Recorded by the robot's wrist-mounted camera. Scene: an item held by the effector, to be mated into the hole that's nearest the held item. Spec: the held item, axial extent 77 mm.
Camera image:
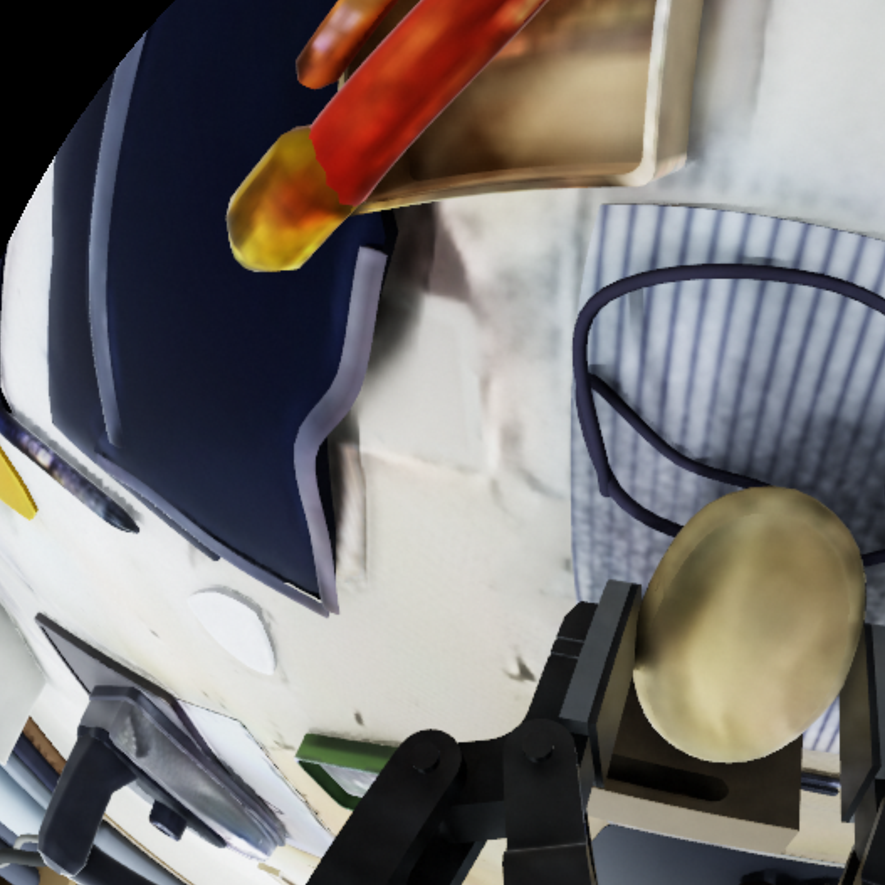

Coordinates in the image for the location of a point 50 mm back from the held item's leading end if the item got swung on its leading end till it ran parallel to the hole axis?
(757,631)
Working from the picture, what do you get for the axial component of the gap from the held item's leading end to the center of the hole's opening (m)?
0.0102 m
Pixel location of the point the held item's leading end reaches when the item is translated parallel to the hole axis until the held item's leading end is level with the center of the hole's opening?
(699,775)
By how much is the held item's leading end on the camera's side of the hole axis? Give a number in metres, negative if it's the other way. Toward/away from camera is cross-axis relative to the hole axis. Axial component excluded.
-0.0048
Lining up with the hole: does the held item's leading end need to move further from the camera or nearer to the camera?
Nearer
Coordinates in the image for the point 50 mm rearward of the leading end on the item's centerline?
(757,606)
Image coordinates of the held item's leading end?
(706,756)
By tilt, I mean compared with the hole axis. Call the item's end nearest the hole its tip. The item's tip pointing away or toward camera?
toward
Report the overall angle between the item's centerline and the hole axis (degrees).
9 degrees
